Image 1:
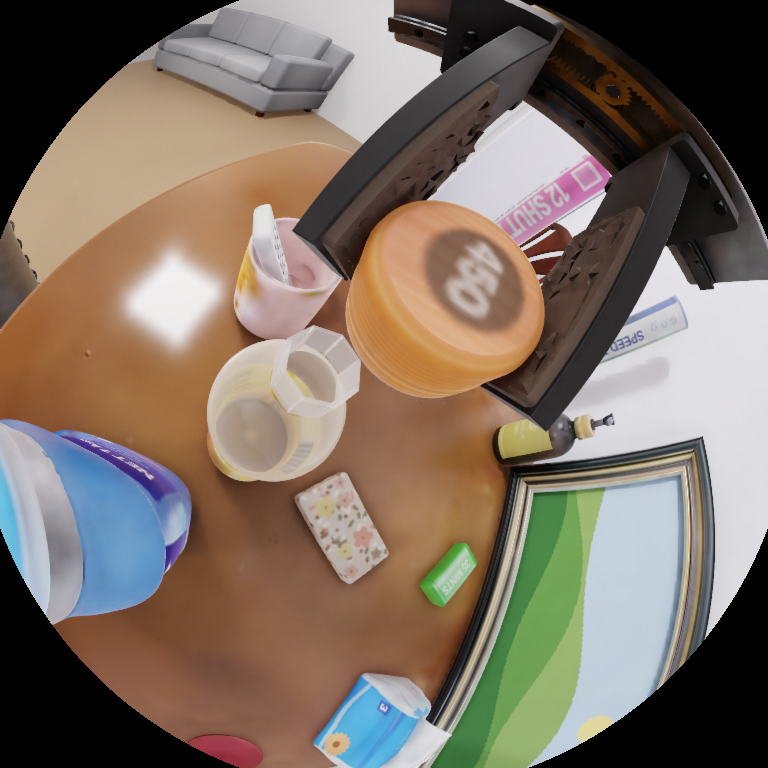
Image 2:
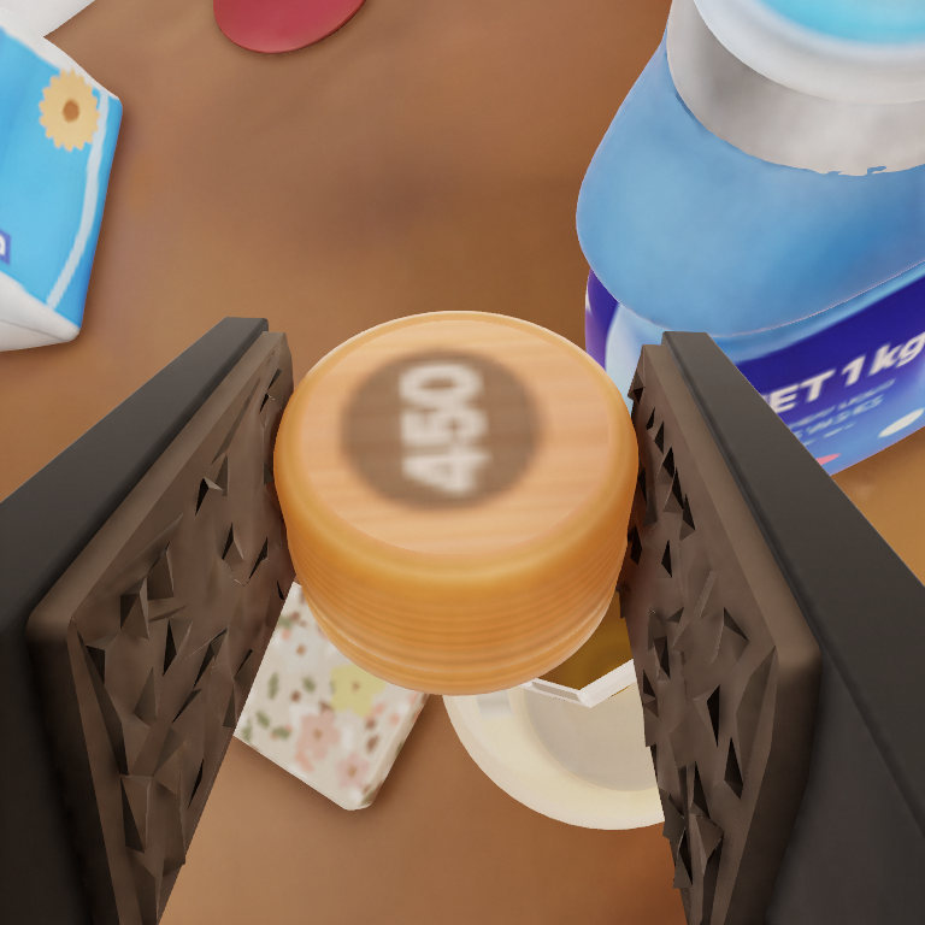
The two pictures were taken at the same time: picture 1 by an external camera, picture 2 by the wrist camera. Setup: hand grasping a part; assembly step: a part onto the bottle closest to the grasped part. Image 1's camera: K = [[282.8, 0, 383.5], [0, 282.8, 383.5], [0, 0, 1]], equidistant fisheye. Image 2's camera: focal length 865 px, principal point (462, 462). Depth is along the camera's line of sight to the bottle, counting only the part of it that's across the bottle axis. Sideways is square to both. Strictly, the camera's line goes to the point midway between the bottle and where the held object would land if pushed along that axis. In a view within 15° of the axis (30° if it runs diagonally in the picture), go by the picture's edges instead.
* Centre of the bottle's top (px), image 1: (323, 365)
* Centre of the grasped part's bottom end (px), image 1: (425, 319)
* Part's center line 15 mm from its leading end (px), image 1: (460, 283)
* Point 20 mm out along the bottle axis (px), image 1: (356, 335)
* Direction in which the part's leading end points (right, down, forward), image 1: [-0.24, 0.18, 0.96]
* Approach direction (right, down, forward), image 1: [-0.56, 0.30, 0.77]
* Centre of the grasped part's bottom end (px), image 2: (458, 546)
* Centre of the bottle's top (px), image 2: (566, 603)
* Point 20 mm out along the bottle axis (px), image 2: (547, 575)
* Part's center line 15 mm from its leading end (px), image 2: (455, 453)
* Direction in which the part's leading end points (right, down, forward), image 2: [0.01, 0.62, 0.79]
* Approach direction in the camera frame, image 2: [0.22, 0.31, 0.92]
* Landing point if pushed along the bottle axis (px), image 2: (519, 607)
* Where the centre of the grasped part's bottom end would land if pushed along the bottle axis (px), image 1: (340, 378)
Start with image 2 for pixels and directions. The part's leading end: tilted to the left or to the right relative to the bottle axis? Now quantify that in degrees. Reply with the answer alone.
Left, 11.3°
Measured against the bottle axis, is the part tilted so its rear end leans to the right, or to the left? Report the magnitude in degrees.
Right, 11.3°
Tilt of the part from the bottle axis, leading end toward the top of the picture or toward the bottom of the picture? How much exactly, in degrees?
Down, 19.4°
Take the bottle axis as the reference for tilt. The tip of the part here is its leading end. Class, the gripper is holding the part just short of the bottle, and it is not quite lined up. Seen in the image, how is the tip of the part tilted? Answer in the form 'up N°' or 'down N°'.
down 19.4°
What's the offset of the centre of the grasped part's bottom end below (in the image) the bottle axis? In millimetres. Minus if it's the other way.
+0.3
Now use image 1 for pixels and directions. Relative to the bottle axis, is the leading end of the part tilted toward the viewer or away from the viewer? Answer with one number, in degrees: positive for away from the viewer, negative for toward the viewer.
+21.5
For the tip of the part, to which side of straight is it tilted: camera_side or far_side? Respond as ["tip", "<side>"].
["tip", "far_side"]
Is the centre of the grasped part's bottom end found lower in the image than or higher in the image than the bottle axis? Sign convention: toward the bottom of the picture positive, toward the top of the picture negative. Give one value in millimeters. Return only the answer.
+6.4
